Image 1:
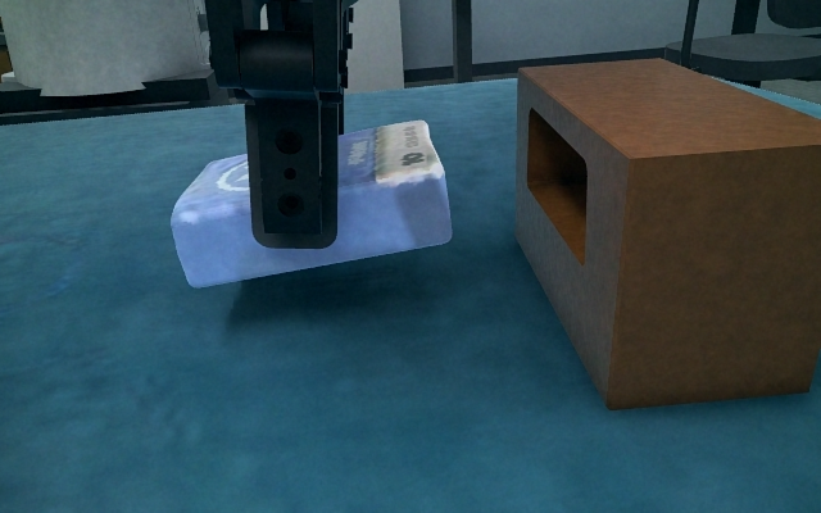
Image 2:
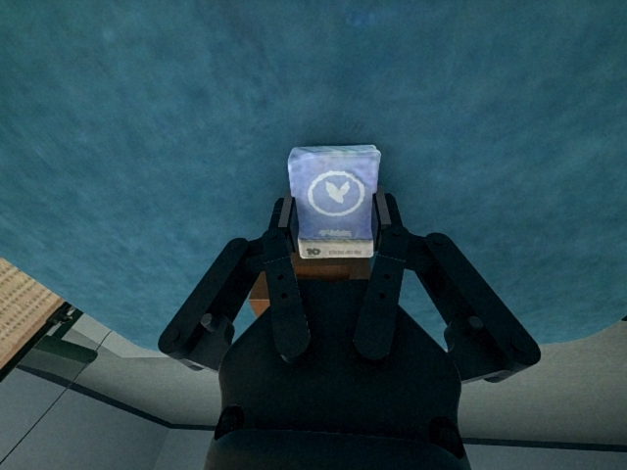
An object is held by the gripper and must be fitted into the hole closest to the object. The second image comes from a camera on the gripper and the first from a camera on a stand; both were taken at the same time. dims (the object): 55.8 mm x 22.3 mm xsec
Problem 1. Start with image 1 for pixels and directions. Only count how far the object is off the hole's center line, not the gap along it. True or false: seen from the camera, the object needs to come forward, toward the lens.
True

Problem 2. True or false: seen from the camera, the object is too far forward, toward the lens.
False

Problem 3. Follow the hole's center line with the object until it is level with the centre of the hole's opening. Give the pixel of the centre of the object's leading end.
x=536, y=166

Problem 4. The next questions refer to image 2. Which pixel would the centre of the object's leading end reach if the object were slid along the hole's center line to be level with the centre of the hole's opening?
x=336, y=275

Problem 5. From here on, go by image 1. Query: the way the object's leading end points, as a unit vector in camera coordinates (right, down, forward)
[0.98, -0.19, -0.03]

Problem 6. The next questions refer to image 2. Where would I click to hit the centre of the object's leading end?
x=335, y=250

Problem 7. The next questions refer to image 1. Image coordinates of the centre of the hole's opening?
x=553, y=176

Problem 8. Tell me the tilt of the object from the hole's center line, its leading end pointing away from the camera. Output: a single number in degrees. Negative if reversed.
-3

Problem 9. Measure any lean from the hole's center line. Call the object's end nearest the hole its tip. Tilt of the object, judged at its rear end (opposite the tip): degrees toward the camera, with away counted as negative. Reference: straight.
-3°

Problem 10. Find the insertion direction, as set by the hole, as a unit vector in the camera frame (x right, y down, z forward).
[1.00, -0.08, 0.04]

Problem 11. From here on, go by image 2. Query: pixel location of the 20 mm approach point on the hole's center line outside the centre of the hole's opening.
x=312, y=261

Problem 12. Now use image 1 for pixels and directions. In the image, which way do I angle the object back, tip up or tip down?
Tip down

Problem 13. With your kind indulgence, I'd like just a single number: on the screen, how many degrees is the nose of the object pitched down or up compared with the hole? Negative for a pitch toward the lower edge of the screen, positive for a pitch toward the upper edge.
+7°

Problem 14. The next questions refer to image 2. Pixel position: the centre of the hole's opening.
x=314, y=277

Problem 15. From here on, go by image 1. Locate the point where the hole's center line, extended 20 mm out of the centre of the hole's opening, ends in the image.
x=481, y=182

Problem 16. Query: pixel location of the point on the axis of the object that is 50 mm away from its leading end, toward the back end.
x=279, y=204

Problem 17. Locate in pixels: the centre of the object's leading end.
x=441, y=173

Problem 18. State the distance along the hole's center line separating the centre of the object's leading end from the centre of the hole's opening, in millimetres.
29.1 mm
